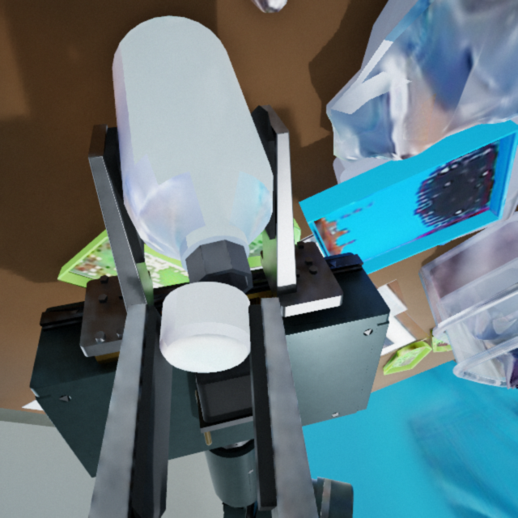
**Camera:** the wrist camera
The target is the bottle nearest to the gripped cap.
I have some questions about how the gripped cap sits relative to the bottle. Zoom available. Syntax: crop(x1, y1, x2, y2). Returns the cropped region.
crop(120, 190, 310, 380)
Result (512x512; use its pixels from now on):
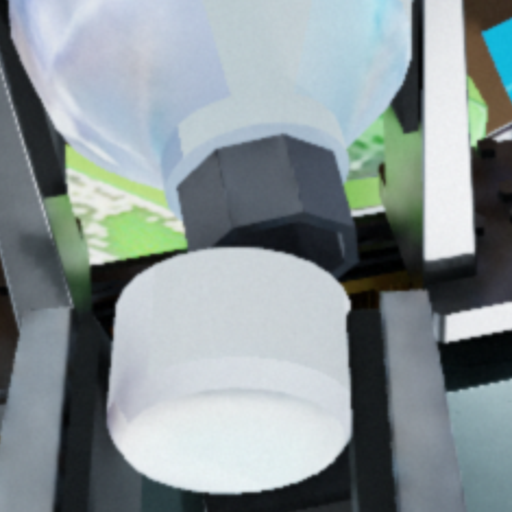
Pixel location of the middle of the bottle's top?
[277, 263]
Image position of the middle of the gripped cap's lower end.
[234, 318]
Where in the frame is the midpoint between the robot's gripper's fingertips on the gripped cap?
[239, 365]
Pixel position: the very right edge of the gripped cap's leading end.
[351, 308]
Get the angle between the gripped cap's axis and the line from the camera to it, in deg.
56°
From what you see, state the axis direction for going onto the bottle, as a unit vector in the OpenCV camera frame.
[-0.24, -0.80, 0.55]
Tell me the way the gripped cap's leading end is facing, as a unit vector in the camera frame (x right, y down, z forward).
[-0.08, -0.76, 0.64]
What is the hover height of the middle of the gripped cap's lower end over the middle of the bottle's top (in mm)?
5 mm
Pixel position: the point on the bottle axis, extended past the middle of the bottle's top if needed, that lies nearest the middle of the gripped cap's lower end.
[287, 309]
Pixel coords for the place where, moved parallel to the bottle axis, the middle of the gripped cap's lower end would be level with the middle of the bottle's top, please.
[225, 272]
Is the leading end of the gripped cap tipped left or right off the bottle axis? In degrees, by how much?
right, 9°
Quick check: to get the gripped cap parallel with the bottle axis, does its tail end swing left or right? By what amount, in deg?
right, 9°
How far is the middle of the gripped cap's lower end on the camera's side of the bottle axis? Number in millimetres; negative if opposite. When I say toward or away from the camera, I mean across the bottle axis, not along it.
1
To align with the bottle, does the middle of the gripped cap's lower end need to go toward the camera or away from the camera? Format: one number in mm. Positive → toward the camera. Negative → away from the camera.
-1
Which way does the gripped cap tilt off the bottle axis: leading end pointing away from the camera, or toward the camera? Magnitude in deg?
away, 6°
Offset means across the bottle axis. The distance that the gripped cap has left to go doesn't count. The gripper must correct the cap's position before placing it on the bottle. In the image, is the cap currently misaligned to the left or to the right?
To the left
